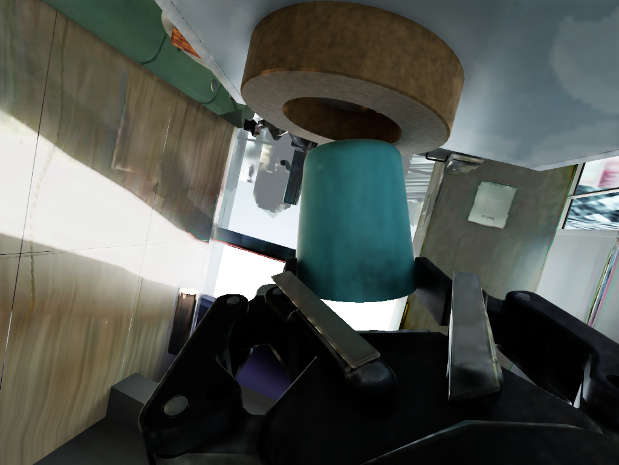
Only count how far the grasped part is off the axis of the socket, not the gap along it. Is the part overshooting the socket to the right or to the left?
right

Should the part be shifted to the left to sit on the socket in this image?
Yes

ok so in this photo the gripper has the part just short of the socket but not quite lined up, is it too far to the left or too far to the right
too far to the right

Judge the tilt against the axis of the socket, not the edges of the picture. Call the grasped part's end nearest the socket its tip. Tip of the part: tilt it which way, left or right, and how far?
15° to the right

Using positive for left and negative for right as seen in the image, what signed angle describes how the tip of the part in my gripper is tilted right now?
15°

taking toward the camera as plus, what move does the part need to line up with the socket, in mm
+14.5 mm
